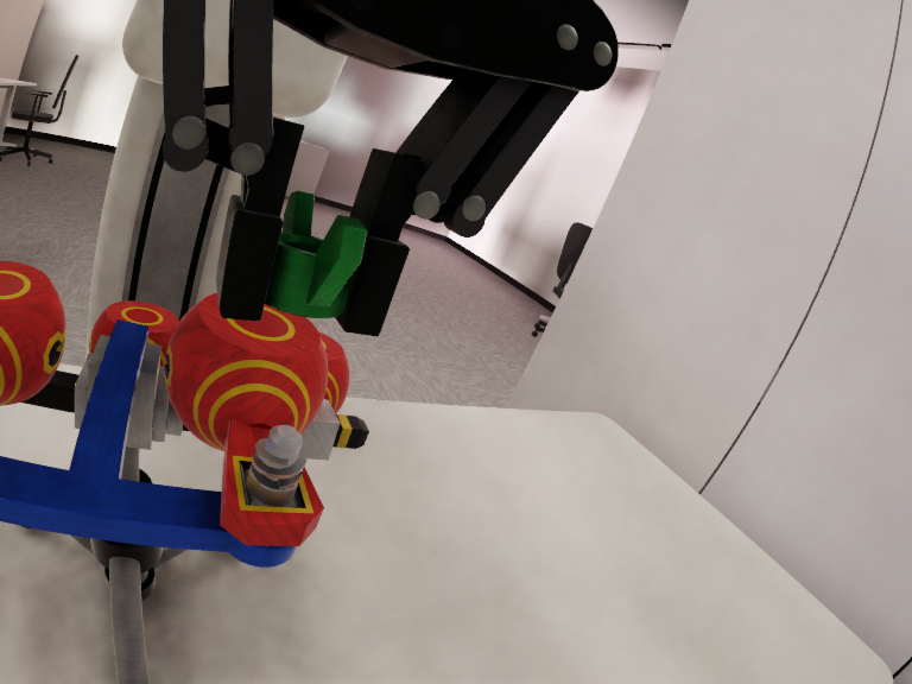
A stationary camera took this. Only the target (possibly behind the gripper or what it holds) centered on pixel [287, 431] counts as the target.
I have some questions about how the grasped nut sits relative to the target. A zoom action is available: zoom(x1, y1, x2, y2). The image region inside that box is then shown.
zoom(90, 130, 480, 520)
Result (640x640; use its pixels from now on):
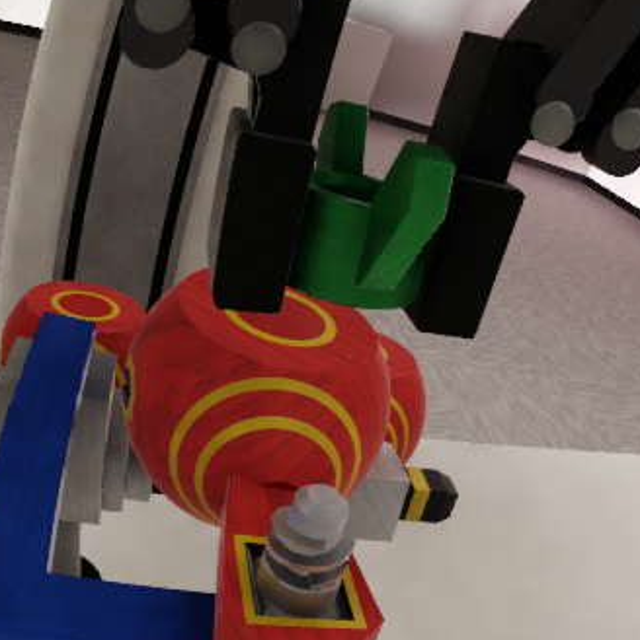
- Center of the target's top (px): (324, 494)
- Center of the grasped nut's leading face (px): (342, 281)
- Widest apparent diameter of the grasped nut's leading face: 155 px
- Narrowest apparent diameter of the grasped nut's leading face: 49 px
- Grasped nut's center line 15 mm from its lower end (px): (375, 154)
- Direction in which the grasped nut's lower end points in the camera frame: [-0.32, 0.90, 0.30]
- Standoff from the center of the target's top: 24.5 mm
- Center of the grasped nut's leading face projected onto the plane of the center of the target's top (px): (294, 455)
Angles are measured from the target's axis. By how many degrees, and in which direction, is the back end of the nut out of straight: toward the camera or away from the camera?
2°, away from the camera
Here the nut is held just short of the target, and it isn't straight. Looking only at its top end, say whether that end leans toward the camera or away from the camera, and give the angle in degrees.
Away from the camera, 2°
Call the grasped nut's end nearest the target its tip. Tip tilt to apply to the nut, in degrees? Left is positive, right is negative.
+4°
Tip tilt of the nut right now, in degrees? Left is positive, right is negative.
-4°
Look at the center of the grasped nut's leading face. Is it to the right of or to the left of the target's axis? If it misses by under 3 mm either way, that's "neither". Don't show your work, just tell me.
Left
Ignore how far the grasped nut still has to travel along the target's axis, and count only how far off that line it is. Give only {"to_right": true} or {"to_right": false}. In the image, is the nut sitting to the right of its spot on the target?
{"to_right": false}
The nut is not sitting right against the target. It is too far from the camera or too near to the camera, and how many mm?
Too far from the camera, by 6.4 mm.
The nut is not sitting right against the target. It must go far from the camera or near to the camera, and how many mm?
Near to the camera, by 6.4 mm.
